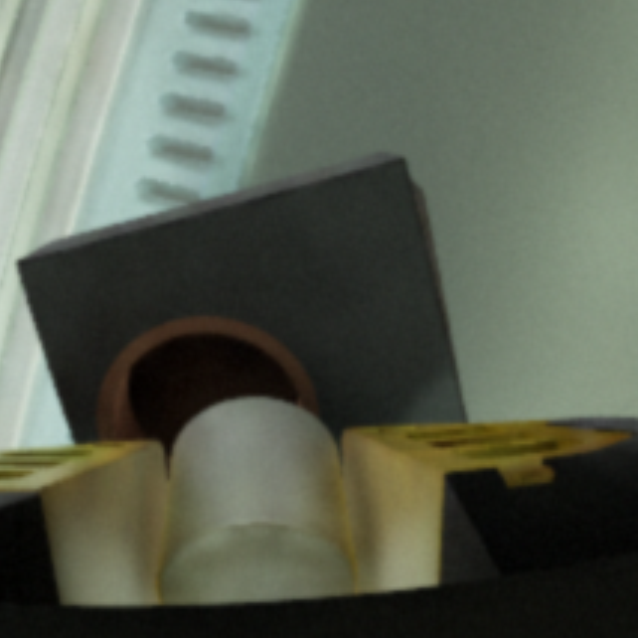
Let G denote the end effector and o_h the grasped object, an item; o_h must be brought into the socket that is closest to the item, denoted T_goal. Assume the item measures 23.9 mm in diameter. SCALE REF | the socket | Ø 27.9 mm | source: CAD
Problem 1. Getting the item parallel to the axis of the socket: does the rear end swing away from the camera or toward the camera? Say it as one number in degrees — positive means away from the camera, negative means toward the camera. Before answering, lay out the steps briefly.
Leading end at [255, 466]
20 mm back along its center line: [256, 562]
If it were straight, that would be at [254, 531]
The difference has a component of 32.6 px away from the camera
At about 6.94 px/mm, that's 32.6 / 6.94 = 4.7 mm
Its rear end leans asin(4.7 / 20) = 14° that way, so its leading end points toward the camera
Answer: -14

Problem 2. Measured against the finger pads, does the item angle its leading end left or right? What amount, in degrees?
right, 1°

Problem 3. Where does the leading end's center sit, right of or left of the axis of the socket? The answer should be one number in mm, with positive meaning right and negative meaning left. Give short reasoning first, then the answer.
Leading end at [255, 466], socket at [207, 424]
Gap along the axis ≈ 3.6 mm
Pushed straight in, it lands at [255, 456]
Its miss has a component of 50.1 px right
Scale that way ≈ 6.85 px/mm
Offset = 50.1 / 6.85 = 7.3 mm
Answer: 7.3

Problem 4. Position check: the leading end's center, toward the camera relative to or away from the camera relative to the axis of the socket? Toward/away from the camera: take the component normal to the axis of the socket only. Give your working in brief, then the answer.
Leading end at [255, 466], socket at [207, 424]
Gap along the axis ≈ 3.6 mm
Pushed straight in, it lands at [255, 456]
Its miss has a component of 28.7 px away from the camera
Scale that way ≈ 6.24 px/mm
Offset = 28.7 / 6.24 = 4.6 mm
Answer: away

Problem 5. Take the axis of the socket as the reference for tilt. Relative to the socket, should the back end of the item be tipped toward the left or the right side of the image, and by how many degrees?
Toward the left side, 2 degrees

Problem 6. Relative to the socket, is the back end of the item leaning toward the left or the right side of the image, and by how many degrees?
Toward the right side, 2 degrees
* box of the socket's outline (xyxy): [112, 332, 303, 509]
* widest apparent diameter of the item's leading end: 167 px
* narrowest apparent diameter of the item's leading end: 130 px
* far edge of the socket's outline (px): [201, 508]
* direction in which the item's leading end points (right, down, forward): [-0.01, -0.29, 0.96]
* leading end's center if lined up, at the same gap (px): [205, 433]
